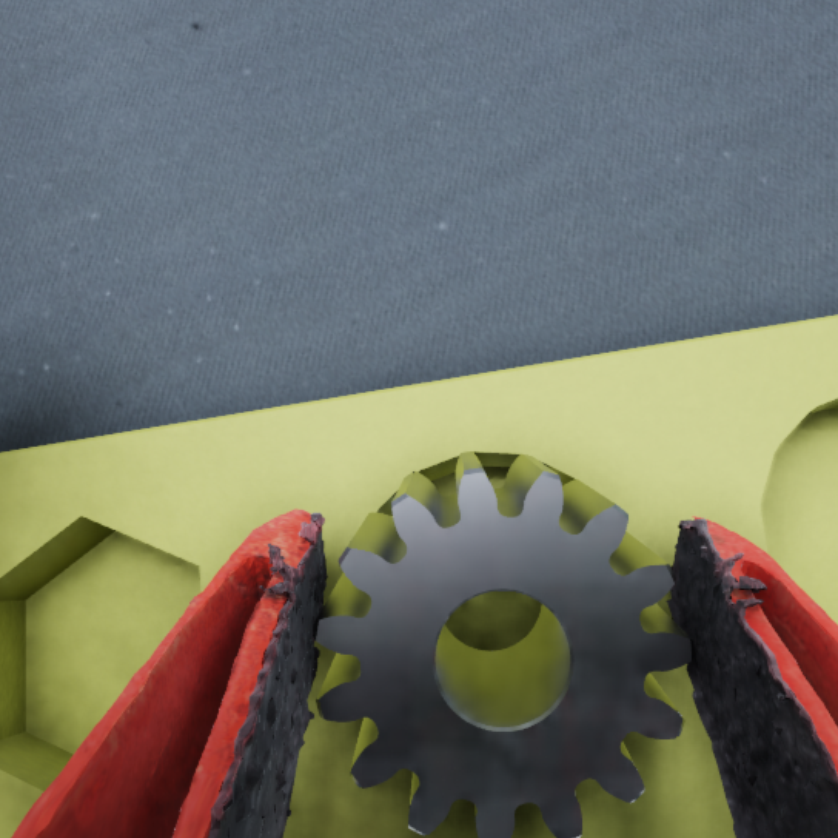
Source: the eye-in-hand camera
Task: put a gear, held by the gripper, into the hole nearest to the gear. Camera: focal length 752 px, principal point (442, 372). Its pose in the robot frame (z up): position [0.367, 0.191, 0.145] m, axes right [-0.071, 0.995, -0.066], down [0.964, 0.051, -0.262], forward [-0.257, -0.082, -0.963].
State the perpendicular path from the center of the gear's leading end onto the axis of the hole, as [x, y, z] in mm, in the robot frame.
[-0.6, 0.3, 0.0]

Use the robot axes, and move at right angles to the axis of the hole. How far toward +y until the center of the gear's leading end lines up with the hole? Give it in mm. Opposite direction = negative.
0

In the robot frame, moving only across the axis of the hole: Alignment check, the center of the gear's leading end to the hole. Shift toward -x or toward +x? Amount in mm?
-x, 1 mm

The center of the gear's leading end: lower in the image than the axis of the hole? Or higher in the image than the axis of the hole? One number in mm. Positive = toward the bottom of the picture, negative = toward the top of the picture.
1

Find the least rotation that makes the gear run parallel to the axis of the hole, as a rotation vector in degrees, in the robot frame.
[4, -13, 0]

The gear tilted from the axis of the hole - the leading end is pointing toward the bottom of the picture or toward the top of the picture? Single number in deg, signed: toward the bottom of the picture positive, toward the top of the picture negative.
-14

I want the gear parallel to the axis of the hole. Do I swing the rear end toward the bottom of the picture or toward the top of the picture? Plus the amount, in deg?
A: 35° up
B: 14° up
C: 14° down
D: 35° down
B

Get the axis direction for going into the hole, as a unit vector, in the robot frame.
[0.00, 0.00, -1.00]
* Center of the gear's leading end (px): (489, 597)
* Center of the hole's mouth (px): (492, 592)
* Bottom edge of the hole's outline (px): (494, 749)
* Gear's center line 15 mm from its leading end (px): (496, 630)
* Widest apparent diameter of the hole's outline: 297 px
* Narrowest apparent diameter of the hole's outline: 282 px
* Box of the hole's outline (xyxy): [352, 452, 635, 746]
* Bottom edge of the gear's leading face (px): (490, 746)
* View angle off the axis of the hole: 1°
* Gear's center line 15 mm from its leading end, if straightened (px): (489, 600)
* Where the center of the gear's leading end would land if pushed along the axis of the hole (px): (489, 596)
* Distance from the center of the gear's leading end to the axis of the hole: 1 mm
